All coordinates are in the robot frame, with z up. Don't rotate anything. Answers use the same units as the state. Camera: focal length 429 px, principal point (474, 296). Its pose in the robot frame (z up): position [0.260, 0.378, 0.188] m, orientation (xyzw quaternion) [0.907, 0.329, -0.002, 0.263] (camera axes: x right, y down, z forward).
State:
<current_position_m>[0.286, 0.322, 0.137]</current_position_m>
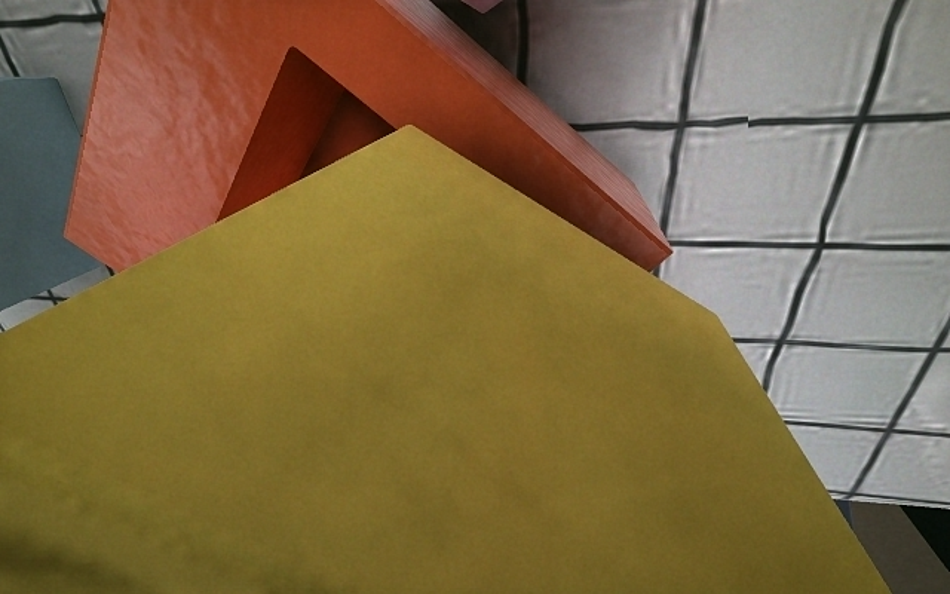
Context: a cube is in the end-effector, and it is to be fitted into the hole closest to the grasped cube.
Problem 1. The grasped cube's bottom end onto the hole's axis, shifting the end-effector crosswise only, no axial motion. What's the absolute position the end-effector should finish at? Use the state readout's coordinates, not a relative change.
[0.254, 0.311, 0.137]
